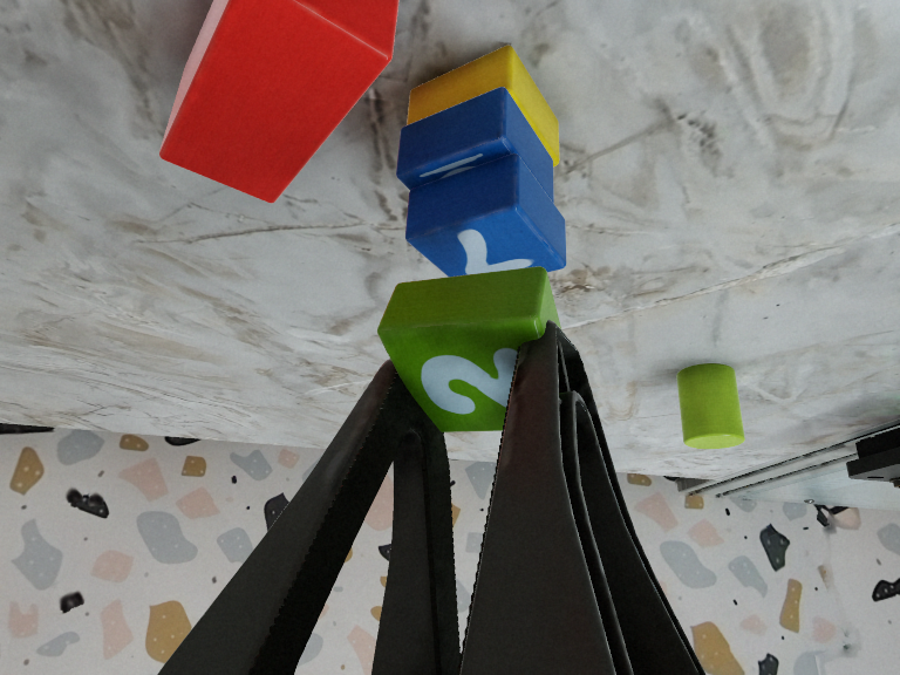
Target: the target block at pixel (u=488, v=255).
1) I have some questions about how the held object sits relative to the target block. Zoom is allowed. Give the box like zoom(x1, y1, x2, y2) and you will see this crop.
zoom(240, 0, 710, 470)
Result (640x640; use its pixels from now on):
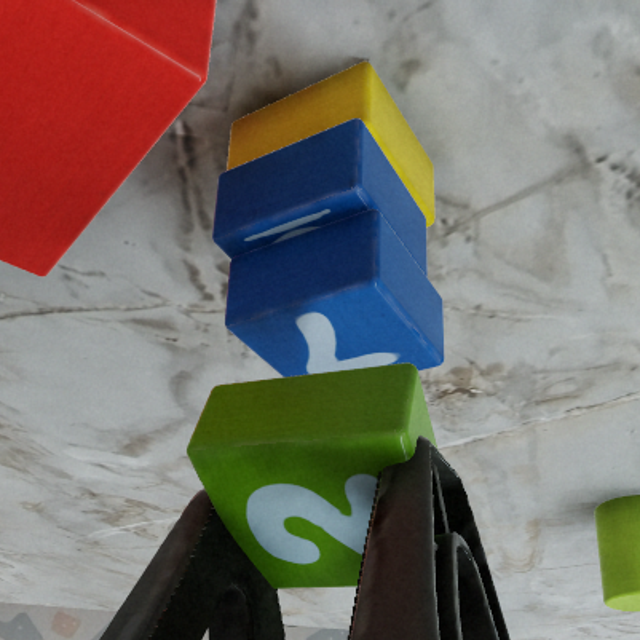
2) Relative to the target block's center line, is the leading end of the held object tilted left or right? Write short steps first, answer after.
Leading end at (337, 449)
10 mm back along its center line: (324, 500)
If it were straight, that would be at (335, 516)
The difference has a component of 11.1 px left
At about 7.4 px/mm, that's 11.1 / 7.4 = 1.5 mm
Its back end leans asin(1.5 / 10) = 9° that way, so its leading end points right
=> Right
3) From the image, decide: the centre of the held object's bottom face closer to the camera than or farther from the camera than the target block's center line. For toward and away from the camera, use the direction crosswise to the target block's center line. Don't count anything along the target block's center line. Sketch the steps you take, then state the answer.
Leading end at (337, 449), target block at (337, 348)
Gap along the axis ≈ 24.4 mm
Pushed straight on, it lands at (341, 304)
Its miss has a component of 43.5 px closer to the camera
Scale that way ≈ 3.41 px/mm
Offset = 43.5 / 3.41 = 12.8 mm
=> Closer
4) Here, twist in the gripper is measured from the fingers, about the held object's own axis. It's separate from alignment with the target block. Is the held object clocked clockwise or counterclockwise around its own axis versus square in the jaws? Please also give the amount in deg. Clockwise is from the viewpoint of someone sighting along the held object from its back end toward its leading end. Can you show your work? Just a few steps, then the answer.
Across its leading end, its midline runs from (244, 457) to (438, 441)
Square in the fingers, that would run from (252, 469) to (432, 426)
So it's rolled about 11° clockwise
=> Clockwise, 11 degrees
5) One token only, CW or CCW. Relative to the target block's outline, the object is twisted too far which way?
CW
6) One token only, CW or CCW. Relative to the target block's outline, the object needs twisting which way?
CCW
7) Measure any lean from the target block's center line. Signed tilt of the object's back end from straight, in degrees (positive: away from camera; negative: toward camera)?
-22°
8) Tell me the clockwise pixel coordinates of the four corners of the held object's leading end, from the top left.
(210, 381), (417, 356), (456, 513), (274, 522)
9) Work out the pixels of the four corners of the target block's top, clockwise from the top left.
(220, 329), (375, 280), (448, 366), (308, 401)
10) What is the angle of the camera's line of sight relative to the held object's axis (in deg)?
45 degrees
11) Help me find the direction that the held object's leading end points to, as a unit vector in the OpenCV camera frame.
[0.21, -0.69, 0.69]
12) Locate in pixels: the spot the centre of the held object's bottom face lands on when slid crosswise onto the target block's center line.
(333, 483)
